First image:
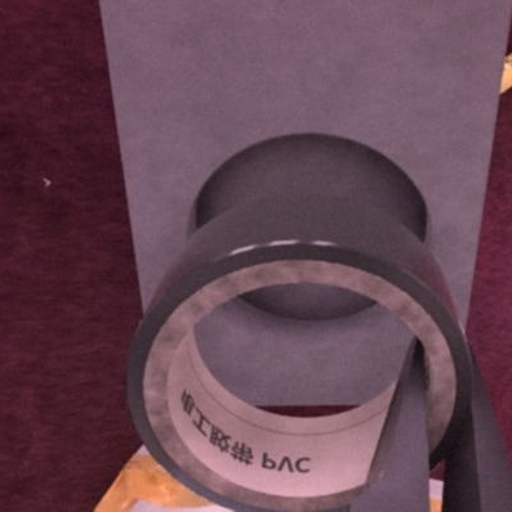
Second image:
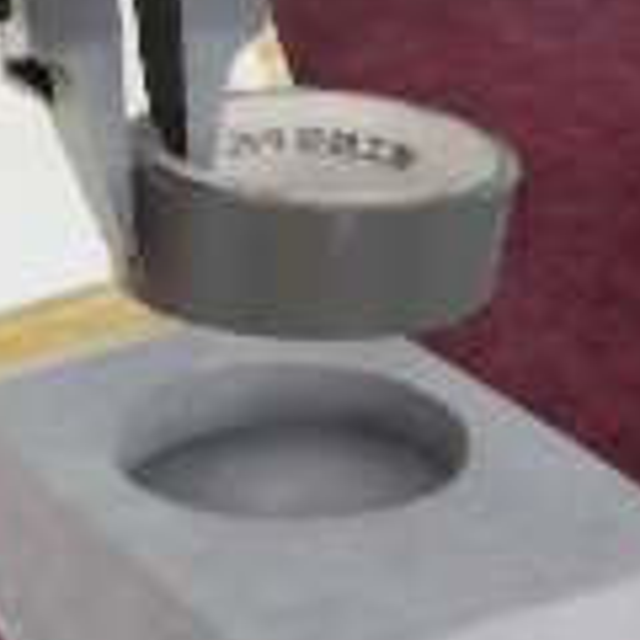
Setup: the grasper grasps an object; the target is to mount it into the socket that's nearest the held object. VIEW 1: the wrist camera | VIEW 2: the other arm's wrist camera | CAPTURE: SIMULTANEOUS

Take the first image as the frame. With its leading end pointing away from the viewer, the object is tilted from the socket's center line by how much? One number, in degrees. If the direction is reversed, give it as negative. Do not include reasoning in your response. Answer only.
3

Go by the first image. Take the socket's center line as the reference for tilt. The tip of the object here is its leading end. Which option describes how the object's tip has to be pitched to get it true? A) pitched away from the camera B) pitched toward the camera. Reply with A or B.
B
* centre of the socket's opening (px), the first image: (312, 251)
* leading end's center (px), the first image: (307, 328)
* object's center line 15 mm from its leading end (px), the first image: (304, 374)
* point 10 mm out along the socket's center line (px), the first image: (311, 272)
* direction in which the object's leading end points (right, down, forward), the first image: [-0.08, -0.43, 0.90]
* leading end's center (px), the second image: (301, 264)
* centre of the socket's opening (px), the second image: (289, 433)
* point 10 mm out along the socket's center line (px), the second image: (293, 381)
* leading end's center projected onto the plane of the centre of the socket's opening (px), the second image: (289, 431)
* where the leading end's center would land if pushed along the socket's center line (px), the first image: (310, 253)

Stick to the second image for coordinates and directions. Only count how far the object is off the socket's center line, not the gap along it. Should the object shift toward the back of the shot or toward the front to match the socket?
Toward the front

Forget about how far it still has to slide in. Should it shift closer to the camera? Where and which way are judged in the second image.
Yes

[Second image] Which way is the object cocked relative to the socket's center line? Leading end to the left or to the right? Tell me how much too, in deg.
left, 2°

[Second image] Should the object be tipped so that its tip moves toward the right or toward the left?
Its tip should move toward the right.
